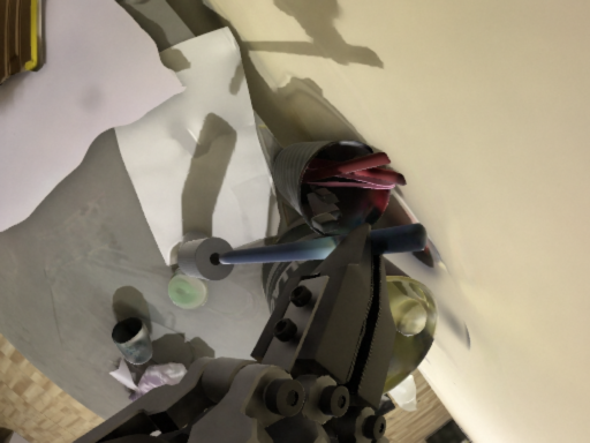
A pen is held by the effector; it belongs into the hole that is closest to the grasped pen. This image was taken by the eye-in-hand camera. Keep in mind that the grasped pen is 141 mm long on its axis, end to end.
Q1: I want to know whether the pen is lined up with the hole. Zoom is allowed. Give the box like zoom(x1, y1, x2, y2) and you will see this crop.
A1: zoom(160, 200, 280, 320)
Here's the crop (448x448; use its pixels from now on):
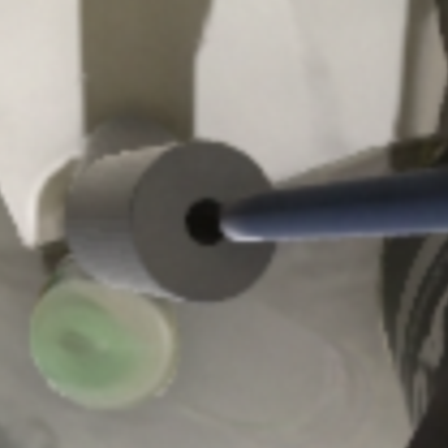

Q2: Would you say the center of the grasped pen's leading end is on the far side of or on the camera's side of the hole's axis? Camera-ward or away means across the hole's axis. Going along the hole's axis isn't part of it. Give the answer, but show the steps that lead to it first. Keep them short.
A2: Leading end at (238, 218), hole at (207, 222)
Gap along the axis ≈ 20.3 mm
Pushed straight in, it lands at (198, 218)
Its miss has a component of 9.5 px towards the camera
Scale that way ≈ 4.61 px/mm
Offset = 9.5 / 4.61 = 2.1 mm
Answer: camera's side
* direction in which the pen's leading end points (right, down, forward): [-0.62, 0.14, 0.77]
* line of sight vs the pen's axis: 24°
